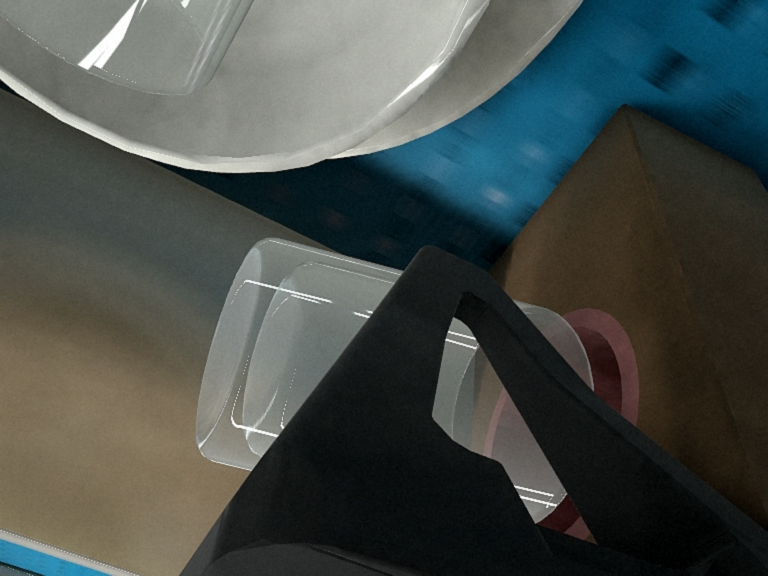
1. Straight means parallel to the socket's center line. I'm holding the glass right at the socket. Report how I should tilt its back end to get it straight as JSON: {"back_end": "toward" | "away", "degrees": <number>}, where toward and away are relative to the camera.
{"back_end": "away", "degrees": 12}

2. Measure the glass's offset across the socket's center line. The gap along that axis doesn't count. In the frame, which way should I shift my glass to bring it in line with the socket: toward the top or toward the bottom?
bottom

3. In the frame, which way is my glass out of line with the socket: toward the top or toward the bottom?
top

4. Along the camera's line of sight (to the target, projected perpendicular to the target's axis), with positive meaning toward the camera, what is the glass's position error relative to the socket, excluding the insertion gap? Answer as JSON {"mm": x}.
{"mm": 0.9}

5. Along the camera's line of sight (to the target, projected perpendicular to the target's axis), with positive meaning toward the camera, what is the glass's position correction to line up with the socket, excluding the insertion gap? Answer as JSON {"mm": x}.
{"mm": -0.9}

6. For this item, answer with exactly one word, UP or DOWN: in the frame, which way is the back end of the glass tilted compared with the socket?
DOWN
